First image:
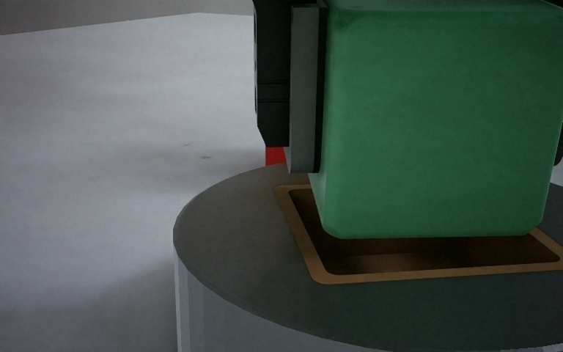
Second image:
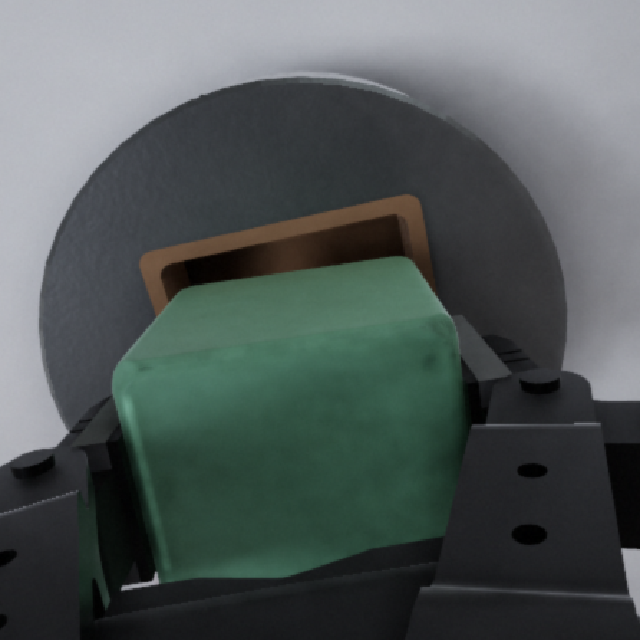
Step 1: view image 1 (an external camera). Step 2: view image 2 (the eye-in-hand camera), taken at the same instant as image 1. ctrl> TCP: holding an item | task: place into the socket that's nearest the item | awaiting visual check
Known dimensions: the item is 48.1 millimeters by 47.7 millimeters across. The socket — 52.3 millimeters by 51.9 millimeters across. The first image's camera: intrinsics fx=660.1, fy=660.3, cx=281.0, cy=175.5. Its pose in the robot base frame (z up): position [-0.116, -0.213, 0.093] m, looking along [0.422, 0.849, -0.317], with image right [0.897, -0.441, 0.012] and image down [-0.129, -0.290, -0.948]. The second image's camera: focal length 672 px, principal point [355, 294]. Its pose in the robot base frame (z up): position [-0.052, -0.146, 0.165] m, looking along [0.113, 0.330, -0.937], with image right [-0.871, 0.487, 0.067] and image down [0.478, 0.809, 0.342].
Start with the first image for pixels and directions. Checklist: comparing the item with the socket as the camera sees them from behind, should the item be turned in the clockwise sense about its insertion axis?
No

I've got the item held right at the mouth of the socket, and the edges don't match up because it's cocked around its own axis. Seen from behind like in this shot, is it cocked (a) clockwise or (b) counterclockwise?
a

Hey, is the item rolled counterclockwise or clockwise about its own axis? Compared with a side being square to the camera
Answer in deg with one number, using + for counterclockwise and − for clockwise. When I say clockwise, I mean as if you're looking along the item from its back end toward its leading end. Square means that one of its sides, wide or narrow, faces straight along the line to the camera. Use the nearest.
17

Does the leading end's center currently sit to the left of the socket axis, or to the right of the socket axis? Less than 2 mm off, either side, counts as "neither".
neither

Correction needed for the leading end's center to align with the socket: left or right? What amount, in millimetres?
right, 0.9 mm

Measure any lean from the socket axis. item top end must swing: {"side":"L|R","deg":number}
{"side":"L","deg":2}

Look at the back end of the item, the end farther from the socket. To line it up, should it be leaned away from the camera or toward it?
Away

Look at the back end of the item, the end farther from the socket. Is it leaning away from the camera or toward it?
Toward it

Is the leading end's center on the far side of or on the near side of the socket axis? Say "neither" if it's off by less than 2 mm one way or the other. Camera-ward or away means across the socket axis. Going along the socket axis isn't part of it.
far side

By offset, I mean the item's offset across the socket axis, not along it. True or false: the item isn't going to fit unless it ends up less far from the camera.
True
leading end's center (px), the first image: [406, 192]
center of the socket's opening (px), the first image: [408, 220]
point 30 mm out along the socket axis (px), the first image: [417, 100]
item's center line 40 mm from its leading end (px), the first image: [425, 30]
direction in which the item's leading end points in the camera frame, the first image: [-0.02, 0.91, 0.41]
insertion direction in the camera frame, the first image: [-0.01, 0.95, 0.32]
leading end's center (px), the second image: [312, 379]
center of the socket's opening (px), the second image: [310, 352]
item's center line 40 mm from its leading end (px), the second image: [309, 475]
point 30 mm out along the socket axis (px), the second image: [310, 425]
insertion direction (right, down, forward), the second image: [-0.07, -0.34, 0.94]
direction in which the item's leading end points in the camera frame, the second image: [-0.05, -0.24, 0.97]
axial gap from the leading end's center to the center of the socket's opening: 6.2 mm
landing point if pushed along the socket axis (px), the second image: [312, 366]
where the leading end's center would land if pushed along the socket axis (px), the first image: [405, 215]
